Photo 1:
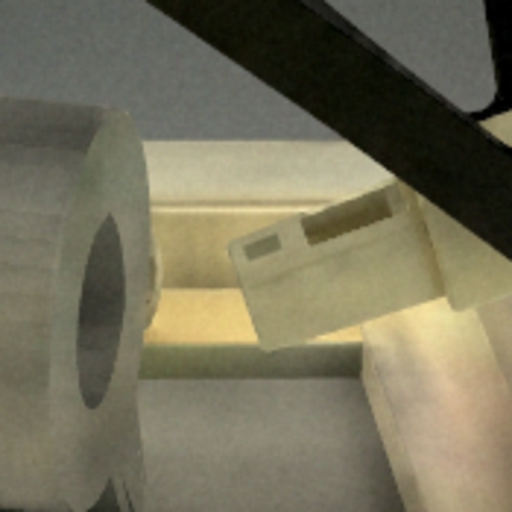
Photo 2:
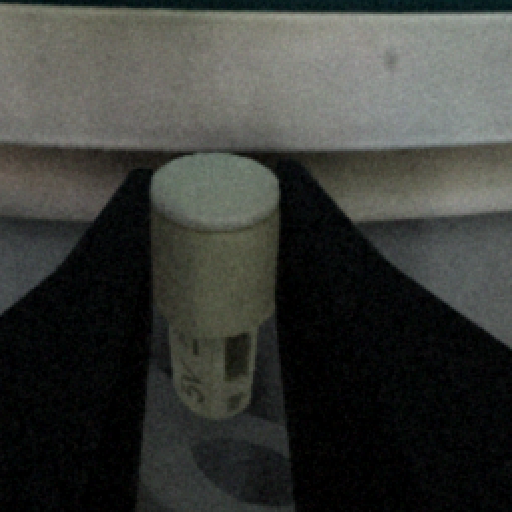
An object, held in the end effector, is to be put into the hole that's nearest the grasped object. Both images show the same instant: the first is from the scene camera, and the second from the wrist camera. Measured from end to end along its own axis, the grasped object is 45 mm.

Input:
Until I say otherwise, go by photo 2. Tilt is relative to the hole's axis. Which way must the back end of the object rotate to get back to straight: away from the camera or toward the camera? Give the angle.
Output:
Away from the camera, 24.8°

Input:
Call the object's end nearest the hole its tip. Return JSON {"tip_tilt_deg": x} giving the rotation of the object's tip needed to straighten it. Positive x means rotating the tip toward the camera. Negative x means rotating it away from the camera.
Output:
{"tip_tilt_deg": 24.8}

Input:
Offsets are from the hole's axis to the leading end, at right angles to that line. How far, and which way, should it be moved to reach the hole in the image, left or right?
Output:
11.8 mm right

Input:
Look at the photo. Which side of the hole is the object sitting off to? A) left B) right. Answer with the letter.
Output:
A

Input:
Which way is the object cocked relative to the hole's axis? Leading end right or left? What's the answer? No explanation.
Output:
right

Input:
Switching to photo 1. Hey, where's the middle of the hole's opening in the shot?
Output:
(102, 311)

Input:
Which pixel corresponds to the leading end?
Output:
(243, 298)

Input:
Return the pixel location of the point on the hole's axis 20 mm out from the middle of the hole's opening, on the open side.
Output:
(271, 329)

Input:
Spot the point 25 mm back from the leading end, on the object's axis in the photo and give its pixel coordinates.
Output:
(445, 227)

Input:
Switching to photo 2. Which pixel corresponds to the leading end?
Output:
(211, 391)

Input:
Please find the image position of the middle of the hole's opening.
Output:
(250, 471)

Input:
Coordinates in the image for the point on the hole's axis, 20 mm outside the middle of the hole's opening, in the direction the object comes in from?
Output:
(289, 382)

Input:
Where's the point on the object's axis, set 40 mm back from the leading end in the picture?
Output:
(214, 209)

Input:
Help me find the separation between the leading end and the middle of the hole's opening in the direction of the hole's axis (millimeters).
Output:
14.0 mm

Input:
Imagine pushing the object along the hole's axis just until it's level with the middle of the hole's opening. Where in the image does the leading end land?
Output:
(185, 452)

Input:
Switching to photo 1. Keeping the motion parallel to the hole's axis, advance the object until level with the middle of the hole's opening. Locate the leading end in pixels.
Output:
(127, 286)

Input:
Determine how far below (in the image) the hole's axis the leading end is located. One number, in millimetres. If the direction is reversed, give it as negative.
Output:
-3.2

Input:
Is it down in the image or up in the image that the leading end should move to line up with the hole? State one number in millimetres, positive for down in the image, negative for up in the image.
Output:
3.2
